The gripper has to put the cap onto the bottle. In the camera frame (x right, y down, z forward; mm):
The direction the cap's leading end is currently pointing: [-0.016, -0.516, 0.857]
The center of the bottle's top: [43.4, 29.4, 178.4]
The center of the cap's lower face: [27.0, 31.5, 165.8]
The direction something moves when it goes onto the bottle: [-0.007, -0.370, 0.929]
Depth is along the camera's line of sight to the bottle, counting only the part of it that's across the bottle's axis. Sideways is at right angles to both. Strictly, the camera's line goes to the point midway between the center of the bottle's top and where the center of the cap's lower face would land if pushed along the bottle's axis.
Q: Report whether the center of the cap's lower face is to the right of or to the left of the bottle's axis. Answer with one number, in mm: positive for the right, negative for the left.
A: -14.3
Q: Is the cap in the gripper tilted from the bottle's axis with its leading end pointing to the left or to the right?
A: right
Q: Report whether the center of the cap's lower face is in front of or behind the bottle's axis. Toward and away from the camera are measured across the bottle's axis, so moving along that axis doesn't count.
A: in front
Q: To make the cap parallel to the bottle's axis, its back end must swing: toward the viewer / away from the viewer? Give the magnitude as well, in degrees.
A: toward, 9°
